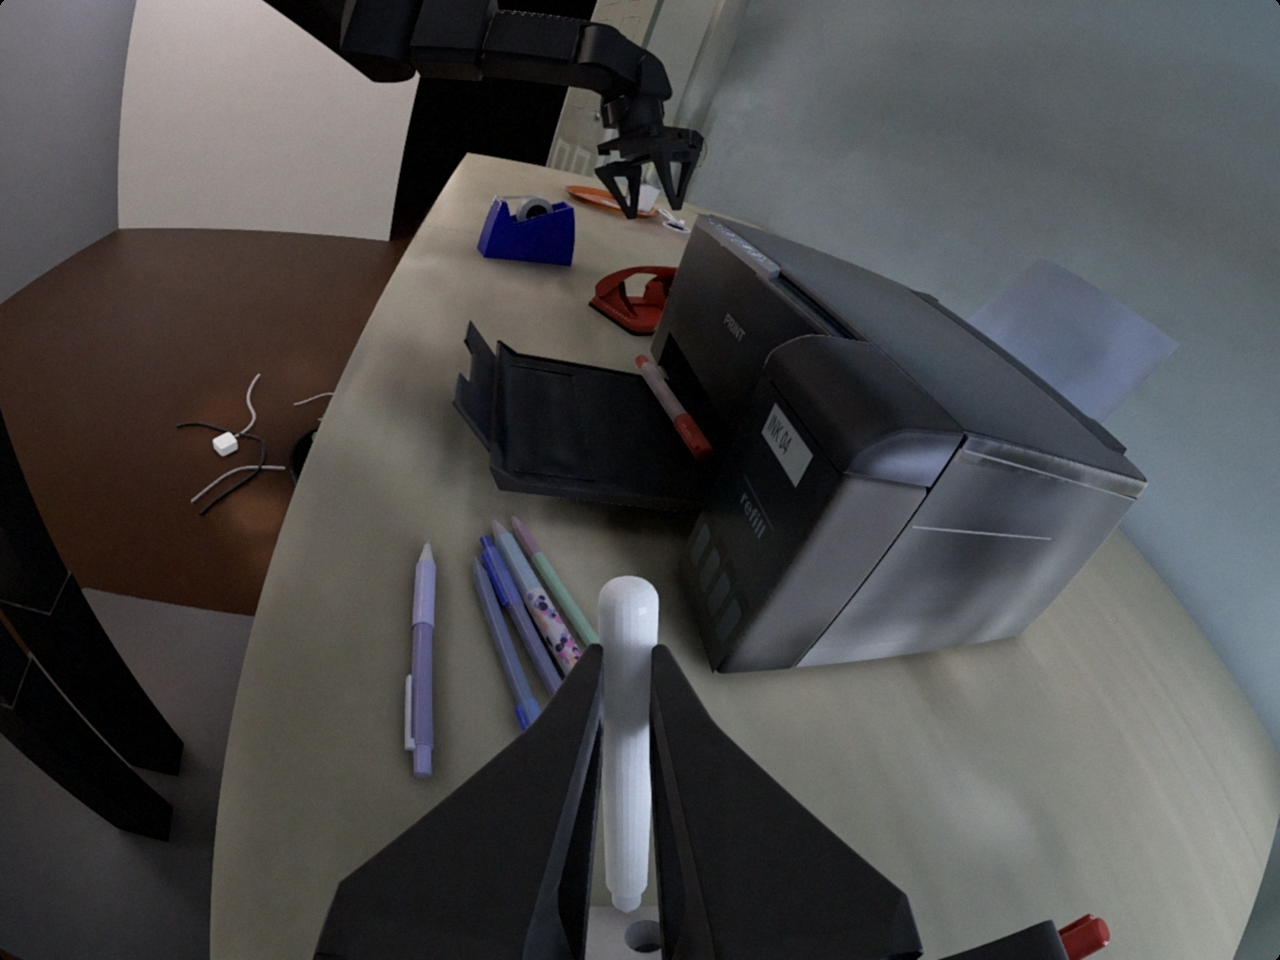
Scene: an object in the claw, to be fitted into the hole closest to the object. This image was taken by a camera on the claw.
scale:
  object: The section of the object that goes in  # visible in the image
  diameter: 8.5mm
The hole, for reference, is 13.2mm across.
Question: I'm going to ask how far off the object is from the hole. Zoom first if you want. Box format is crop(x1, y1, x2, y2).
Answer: crop(540, 820, 680, 960)
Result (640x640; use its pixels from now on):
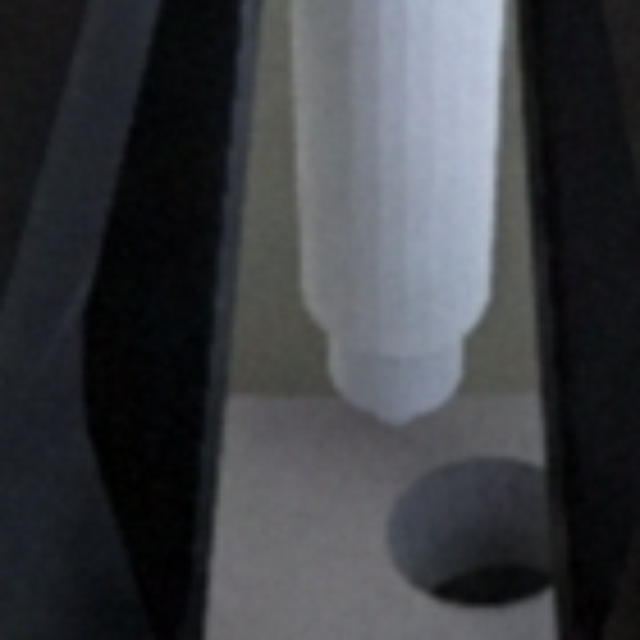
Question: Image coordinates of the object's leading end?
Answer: (395, 416)
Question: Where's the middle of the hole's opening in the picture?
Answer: (486, 531)
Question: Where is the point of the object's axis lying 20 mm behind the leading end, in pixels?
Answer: (396, 268)
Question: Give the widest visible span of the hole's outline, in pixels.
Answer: 205
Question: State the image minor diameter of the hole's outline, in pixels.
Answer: 151
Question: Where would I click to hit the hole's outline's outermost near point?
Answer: (499, 607)
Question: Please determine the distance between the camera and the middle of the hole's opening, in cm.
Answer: 18.4 cm
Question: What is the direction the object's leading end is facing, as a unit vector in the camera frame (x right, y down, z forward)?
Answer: [-0.02, 0.97, 0.25]
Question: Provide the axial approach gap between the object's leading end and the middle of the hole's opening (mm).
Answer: 1.4
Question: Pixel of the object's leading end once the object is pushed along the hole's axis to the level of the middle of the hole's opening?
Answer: (397, 427)
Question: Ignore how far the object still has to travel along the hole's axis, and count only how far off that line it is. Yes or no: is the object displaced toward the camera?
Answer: No
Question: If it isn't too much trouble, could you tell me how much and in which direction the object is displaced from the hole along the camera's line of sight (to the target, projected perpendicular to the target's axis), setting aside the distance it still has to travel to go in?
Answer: 10.3 mm away from the camera
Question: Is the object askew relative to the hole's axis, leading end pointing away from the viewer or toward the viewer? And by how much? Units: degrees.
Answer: 6° away
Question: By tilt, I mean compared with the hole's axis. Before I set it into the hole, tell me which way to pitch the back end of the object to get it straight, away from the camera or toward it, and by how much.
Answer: Away from the camera by 6°
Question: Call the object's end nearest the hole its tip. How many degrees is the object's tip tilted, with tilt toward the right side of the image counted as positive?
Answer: -5°
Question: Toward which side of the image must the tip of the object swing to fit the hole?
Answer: Right
